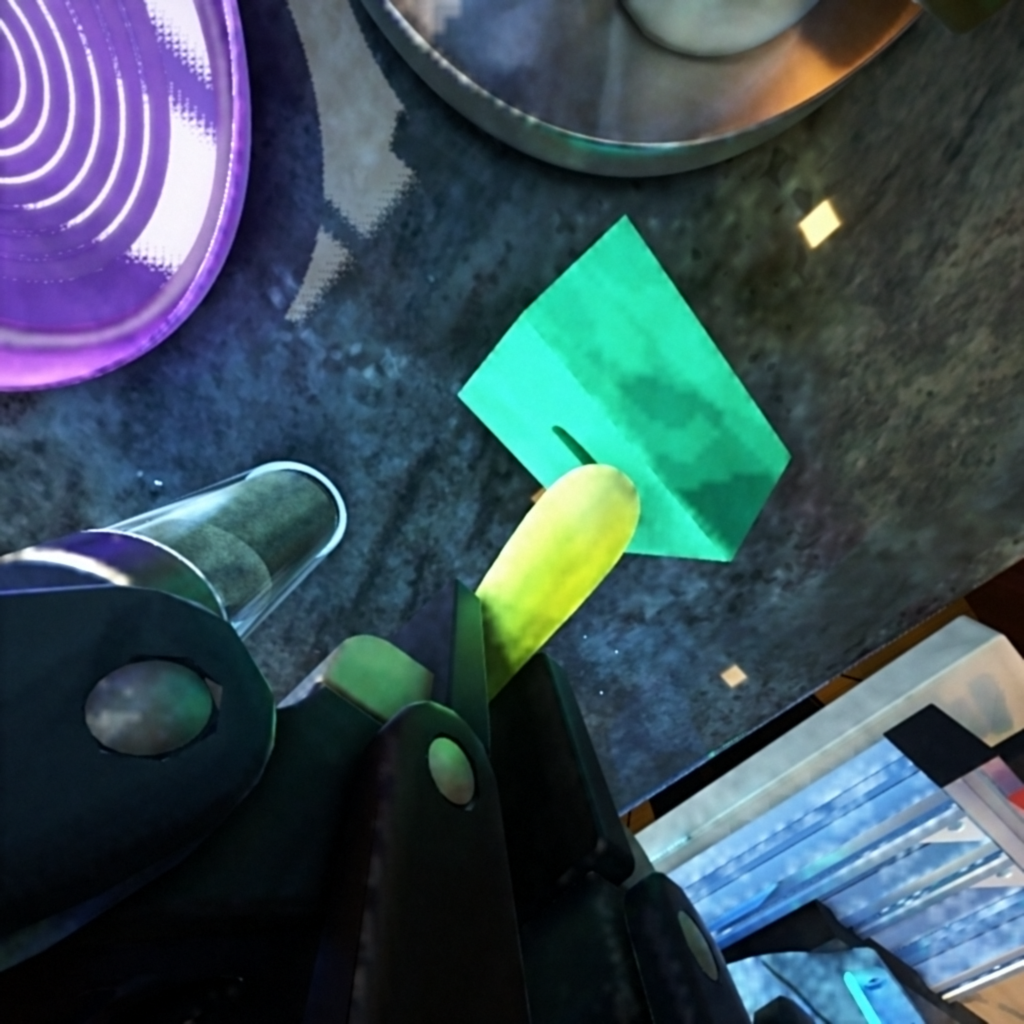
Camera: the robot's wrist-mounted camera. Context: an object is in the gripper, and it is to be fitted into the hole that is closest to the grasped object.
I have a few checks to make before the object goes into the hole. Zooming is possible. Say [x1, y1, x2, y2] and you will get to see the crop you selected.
[300, 280, 810, 790]
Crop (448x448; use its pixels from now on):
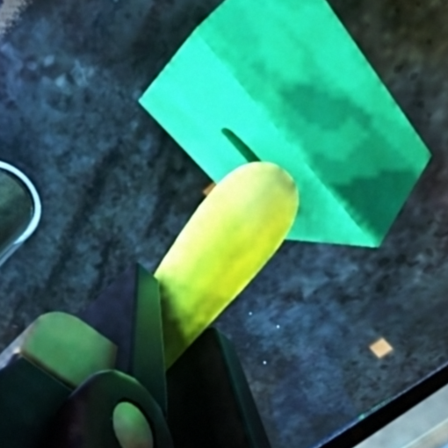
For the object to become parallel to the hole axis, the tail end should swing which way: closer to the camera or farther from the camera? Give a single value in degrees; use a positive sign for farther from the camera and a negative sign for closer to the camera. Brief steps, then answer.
If it were straight, the object would be seen about 59° from end-on
It's seen about 67° from end-on
Its tail end leans 67 - 59 = 8° farther from the camera, so its leading end points closer to the camera
Answer: -8
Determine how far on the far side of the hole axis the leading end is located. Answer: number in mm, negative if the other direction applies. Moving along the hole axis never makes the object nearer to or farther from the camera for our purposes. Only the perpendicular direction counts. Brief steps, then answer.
Leading end at (283, 172), hole at (248, 155)
Gap along the axis ≈ 8.1 mm
Pushed straight in, it lands at (300, 149)
Its miss has a component of 34.7 px closer to the camera
Scale that way ≈ 2.01 px/mm
Offset = 34.7 / 2.01 = 17.3 mm
Answer: -17.3
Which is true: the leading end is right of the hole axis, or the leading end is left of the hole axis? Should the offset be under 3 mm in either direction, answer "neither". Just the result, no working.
Right
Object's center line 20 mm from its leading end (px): (235, 237)
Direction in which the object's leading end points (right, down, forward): [0.61, -0.78, 0.15]
